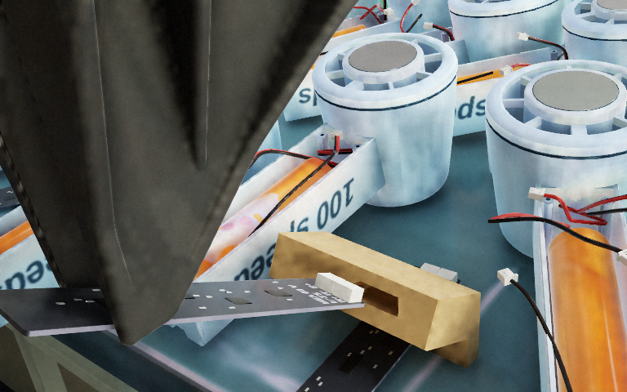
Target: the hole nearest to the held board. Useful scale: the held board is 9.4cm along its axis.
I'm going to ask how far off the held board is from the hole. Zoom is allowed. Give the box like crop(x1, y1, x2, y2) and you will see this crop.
crop(60, 32, 420, 392)
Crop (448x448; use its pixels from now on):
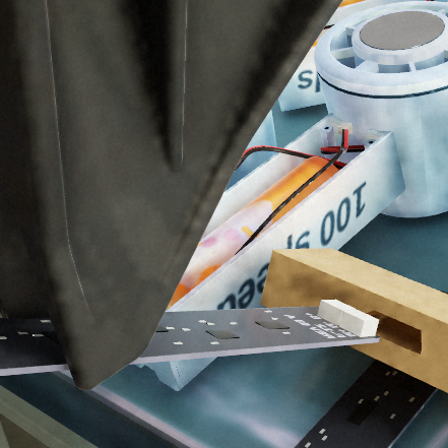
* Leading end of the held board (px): (350, 315)
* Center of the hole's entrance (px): (386, 327)
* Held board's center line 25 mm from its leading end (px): (270, 319)
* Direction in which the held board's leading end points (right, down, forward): [0.67, 0.06, 0.74]
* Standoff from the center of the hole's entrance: 13 mm
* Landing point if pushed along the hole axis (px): (383, 311)
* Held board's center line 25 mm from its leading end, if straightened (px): (276, 324)

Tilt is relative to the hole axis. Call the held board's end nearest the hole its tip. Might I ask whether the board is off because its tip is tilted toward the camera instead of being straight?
Yes

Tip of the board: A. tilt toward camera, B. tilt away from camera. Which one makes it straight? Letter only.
B

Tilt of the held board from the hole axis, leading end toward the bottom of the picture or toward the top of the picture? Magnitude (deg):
3° down

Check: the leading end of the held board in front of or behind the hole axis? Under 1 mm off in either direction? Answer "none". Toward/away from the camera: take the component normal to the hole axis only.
none
